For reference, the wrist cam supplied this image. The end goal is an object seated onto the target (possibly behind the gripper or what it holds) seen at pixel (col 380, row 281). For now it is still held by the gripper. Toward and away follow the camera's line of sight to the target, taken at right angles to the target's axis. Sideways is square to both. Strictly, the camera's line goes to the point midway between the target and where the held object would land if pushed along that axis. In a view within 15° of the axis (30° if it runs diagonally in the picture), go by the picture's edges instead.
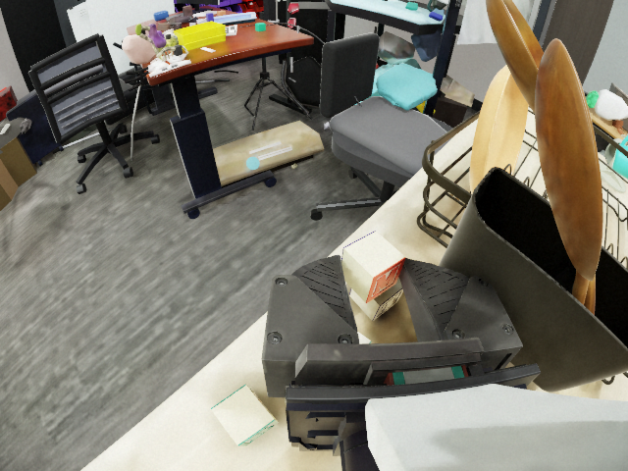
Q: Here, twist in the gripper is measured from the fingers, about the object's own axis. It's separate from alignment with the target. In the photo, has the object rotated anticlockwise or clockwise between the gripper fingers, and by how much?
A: It has rotated 35° anticlockwise between the fingers.
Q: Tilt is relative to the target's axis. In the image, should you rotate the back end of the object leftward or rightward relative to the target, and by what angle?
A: Rightward, 3°
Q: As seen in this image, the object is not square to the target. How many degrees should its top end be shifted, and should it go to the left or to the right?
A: 3 degrees, to the right
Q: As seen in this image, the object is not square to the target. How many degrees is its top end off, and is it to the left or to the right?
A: 3 degrees, to the left
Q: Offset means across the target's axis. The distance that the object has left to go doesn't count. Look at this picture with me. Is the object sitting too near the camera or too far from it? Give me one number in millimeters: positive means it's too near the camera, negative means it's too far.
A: +9.5 mm
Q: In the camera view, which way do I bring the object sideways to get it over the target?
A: To the right
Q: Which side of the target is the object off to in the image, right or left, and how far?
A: Left, 9.7 mm
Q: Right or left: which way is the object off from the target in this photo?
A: It's off to the left.
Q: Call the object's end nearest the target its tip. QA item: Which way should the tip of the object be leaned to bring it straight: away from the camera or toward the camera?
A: The tip should be leaned 6° away from the camera.
